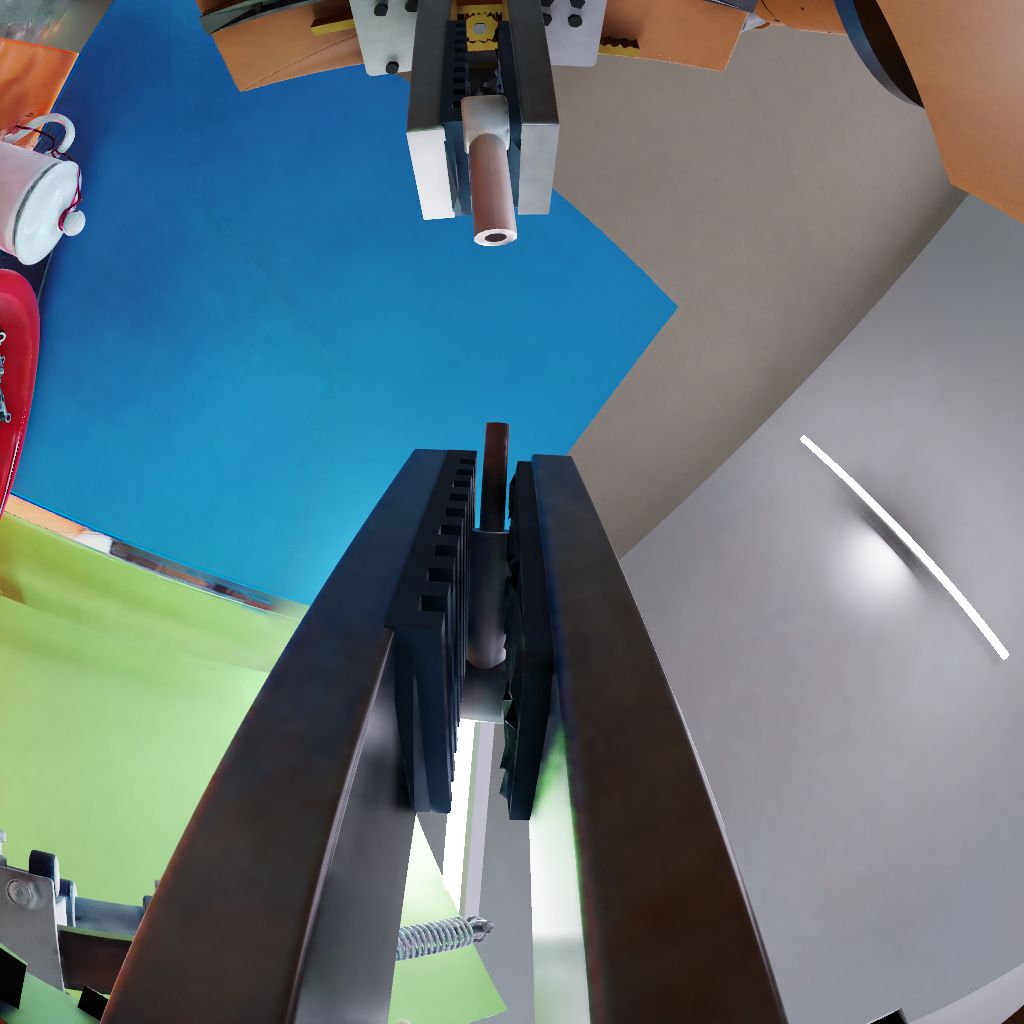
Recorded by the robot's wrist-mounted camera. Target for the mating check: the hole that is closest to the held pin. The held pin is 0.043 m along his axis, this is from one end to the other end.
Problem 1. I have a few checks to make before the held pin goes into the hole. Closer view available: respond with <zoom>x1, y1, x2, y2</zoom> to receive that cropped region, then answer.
<zoom>250, 120, 760, 630</zoom>
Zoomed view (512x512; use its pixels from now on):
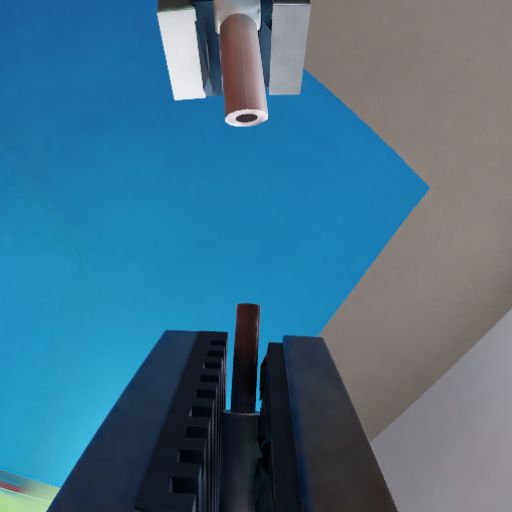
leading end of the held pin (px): [248, 302]
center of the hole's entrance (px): [246, 117]
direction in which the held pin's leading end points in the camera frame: [0.06, -1.00, -0.07]
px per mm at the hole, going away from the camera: 2.9
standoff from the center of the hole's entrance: 28.6 mm
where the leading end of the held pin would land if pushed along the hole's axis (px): [240, 111]
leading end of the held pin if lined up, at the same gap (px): [254, 304]
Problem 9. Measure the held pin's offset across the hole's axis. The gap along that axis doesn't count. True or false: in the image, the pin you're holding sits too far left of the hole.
True
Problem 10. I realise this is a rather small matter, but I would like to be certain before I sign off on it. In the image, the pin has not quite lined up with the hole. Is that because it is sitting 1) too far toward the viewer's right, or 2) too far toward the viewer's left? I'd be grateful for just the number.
2
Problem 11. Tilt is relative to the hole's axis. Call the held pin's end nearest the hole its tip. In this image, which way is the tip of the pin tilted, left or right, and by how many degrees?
Right, 6 degrees
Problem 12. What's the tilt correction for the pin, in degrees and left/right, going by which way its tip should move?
6° left
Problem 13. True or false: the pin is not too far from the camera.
True
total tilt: 6°
